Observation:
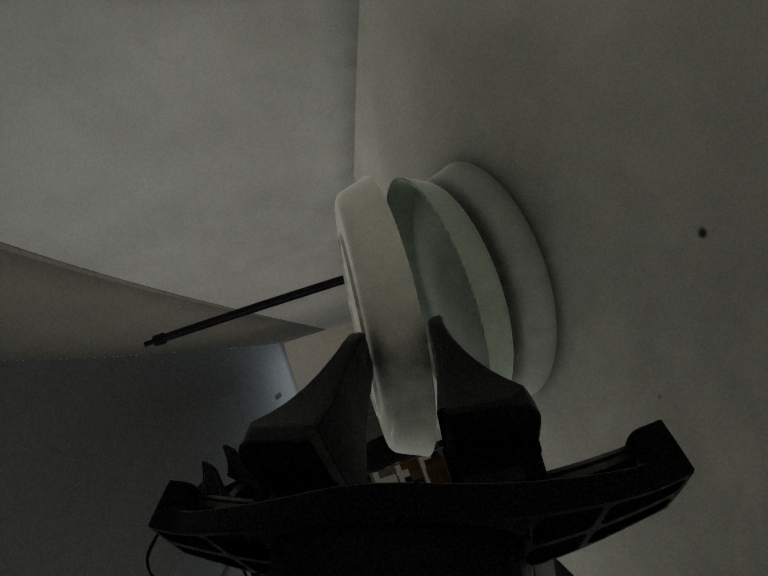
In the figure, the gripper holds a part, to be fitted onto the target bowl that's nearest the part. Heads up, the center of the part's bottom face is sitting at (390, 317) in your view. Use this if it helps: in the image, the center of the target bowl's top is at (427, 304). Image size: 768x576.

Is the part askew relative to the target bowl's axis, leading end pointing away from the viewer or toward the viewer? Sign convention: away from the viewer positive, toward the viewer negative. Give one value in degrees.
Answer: 1

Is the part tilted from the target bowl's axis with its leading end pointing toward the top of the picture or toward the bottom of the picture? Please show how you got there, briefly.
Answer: Leading end at (390, 317)
20 mm back along its center line: (360, 324)
If it were straight, that would be at (361, 327)
The difference has a component of 3.1 px toward the top of the picture
At about 1.53 px/mm, that's 3.1 / 1.53 = 2.0 mm
Its back end leans asin(2.0 / 20) = 6° that way, so its leading end points toward the bottom of the picture
So: Down

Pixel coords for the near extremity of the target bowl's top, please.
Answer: (471, 288)

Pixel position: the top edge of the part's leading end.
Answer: (361, 189)

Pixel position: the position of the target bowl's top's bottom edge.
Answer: (465, 420)

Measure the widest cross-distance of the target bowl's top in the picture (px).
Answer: 259

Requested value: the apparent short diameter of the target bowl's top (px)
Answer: 68

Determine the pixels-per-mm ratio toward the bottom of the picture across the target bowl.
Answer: 1.4

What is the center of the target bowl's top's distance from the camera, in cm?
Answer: 24.6 cm

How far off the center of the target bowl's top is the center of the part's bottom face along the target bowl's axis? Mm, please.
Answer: 31.4 mm

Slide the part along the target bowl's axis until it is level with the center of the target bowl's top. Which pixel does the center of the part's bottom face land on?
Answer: (433, 303)
